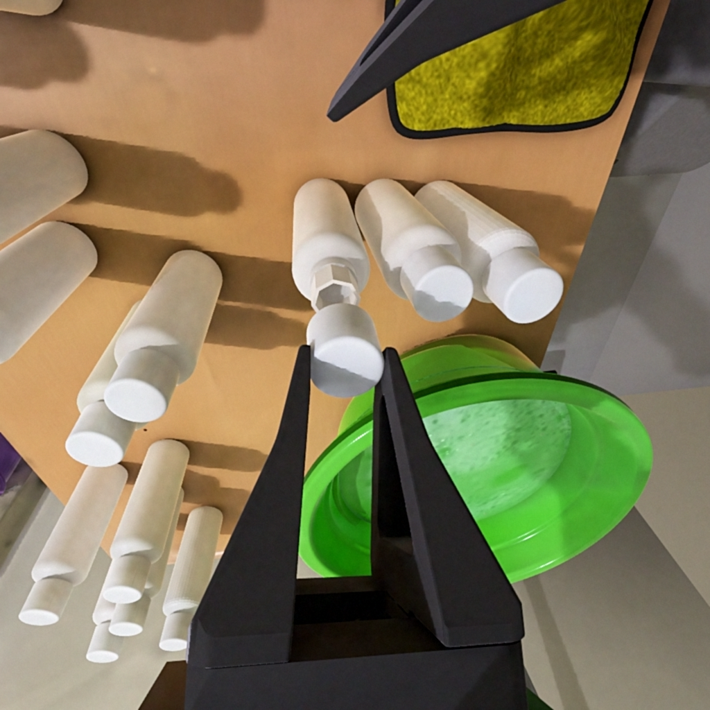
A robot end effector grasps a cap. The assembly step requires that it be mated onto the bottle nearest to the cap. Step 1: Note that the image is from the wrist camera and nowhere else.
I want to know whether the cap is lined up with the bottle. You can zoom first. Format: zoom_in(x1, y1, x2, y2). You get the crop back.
zoom_in(230, 240, 410, 420)
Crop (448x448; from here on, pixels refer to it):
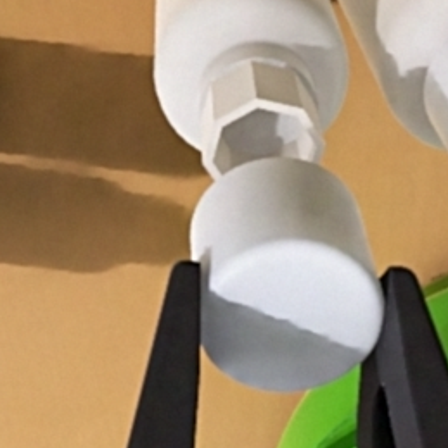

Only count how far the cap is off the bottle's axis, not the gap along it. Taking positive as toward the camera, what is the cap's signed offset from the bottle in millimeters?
-1.7 mm

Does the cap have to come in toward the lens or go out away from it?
in

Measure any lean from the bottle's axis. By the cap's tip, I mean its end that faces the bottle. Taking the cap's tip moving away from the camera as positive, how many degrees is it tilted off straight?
2°
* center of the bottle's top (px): (265, 155)
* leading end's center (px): (276, 231)
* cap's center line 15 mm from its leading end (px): (286, 289)
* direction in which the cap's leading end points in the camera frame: [-0.12, -0.58, 0.81]
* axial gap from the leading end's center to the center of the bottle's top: 19.8 mm
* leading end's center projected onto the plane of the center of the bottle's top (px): (266, 163)
